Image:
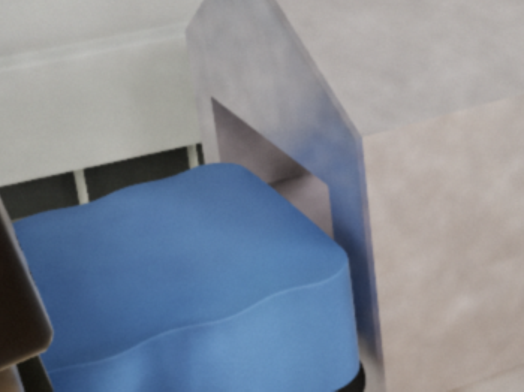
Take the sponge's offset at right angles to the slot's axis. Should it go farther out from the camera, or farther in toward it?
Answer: Farther out from the camera, 10.8 mm.

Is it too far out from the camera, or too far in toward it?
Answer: Too far in toward the camera, 10.8 mm.

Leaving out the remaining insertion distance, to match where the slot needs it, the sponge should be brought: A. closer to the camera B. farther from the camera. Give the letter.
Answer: B

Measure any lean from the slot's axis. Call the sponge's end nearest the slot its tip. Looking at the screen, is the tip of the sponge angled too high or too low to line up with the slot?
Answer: Too high

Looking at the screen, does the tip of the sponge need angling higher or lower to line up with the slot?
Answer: Lower

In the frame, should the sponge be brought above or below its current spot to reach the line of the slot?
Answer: Above

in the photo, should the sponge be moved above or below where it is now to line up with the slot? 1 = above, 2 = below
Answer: 1

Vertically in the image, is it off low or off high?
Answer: Low
